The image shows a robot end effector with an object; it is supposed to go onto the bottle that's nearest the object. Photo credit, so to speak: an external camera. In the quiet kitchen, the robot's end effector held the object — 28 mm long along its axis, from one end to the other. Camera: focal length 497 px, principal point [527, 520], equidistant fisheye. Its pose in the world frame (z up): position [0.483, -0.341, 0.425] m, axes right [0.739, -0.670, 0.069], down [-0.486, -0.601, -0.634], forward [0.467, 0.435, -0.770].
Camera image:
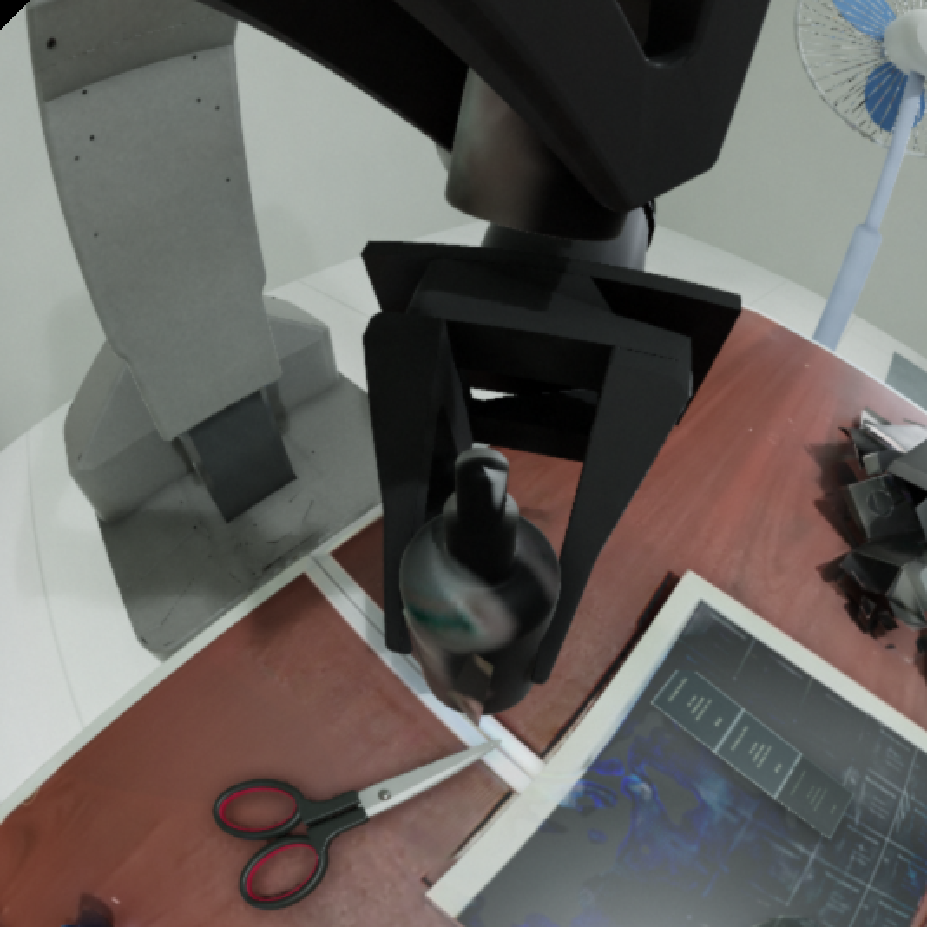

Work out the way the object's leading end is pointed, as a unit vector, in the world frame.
[-0.14, 0.07, -0.99]

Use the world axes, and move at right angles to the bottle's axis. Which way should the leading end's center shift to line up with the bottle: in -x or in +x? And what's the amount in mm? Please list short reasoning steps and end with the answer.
Move right ≈ -5.5 mm, along [0.75, -0.66, 0.00]
Move away from the camera ≈ 0.5 mm, along [0.66, 0.75, 0.00]
x: -5.5 × 0.75 + 0.5 × 0.66 = -3.8 mm
Answer: -x, 3.8 mm

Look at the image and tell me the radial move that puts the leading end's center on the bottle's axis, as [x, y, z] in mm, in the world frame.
[-3.8, 4.0, 0.0]

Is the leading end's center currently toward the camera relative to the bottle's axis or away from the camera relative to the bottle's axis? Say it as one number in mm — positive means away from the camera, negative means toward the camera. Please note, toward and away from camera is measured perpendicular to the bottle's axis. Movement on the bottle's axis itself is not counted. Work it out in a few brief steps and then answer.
Leading end at [533, 212], bottle at [481, 465]
Gap along the axis ≈ 42.0 mm
Pushed straight on, it lands at [514, 468]
Its miss has a component of 2.0 px toward the camera
Scale that way ≈ 4.22 px/mm
Offset = 2.0 / 4.22 = 0.5 mm
Answer: -0.5

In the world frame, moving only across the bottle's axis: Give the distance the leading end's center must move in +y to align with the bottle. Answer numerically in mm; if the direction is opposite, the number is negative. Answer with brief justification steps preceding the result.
Move right ≈ -5.5 mm, along [0.75, -0.66, 0.00]
Move away from the camera ≈ 0.5 mm, along [0.66, 0.75, 0.00]
y: -5.5 × -0.66 + 0.5 × 0.75 = 4.0 mm
Answer: 4.0

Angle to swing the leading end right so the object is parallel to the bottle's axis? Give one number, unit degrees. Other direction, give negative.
8

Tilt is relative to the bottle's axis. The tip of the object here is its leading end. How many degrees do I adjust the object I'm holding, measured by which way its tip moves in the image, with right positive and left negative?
8°

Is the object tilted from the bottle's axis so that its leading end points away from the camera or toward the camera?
toward

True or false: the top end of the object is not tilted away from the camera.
False

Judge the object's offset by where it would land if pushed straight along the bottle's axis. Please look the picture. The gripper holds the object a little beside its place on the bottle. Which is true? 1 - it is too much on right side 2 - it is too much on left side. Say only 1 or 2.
1

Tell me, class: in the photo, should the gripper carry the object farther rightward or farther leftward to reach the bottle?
It should carry it farther leftward.
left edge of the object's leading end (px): [444, 198]
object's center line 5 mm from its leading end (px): [543, 173]
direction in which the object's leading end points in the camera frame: [-0.21, 0.65, 0.73]
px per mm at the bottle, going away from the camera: 4.2
